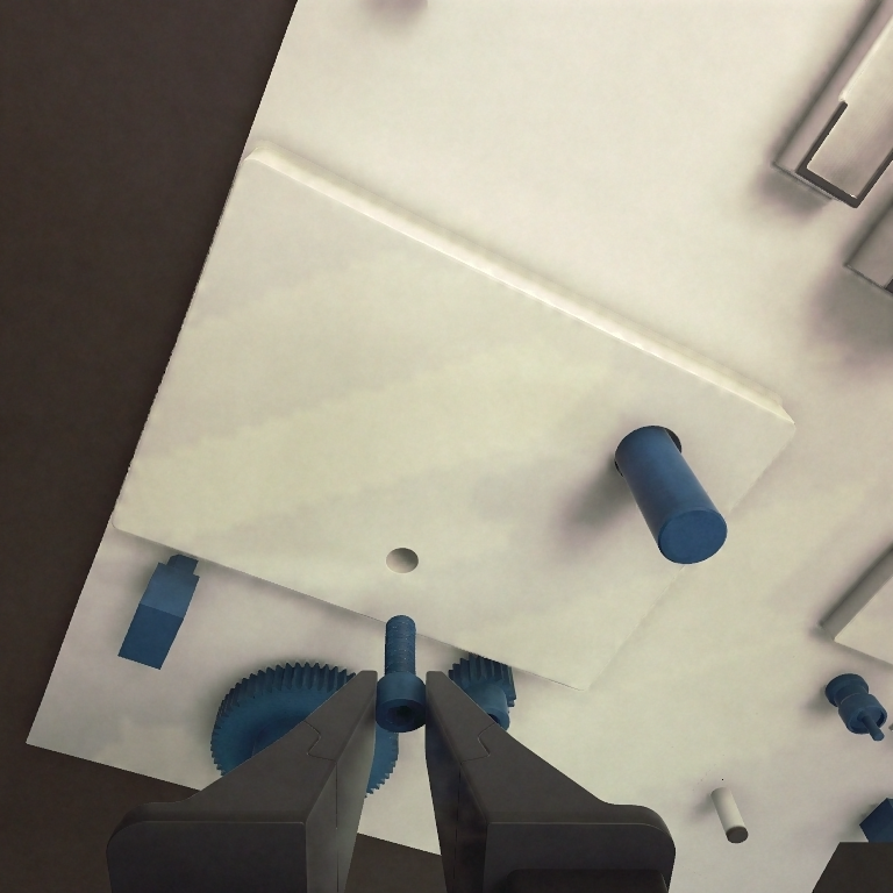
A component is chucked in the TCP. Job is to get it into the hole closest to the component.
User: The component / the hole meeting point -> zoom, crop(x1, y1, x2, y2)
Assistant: crop(290, 510, 520, 740)
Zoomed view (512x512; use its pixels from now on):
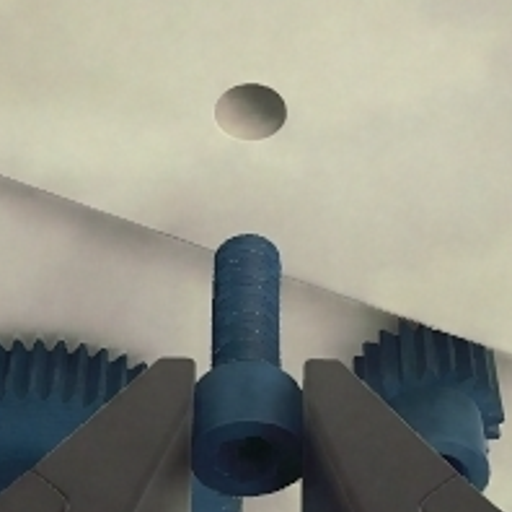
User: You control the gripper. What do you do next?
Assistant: Swing the component's tail end 4.5° towards the camera, pivoting on its leading end. Shift the component 5.5 mm towards the camera. Then guide it straight in.
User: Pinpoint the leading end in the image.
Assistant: (247, 258)
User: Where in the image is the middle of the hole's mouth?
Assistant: (250, 113)
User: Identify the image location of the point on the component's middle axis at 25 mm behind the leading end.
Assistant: (247, 437)
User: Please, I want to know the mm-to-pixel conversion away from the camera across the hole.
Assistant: 6.4
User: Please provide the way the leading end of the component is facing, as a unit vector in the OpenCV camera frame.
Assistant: [-0.05, -0.56, 0.83]
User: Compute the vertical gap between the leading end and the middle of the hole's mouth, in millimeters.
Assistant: 20.1 mm
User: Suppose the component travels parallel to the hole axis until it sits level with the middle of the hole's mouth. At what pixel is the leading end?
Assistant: (248, 148)
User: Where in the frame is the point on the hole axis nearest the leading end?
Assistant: (249, 221)
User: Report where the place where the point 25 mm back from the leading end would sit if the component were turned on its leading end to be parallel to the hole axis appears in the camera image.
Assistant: (246, 424)
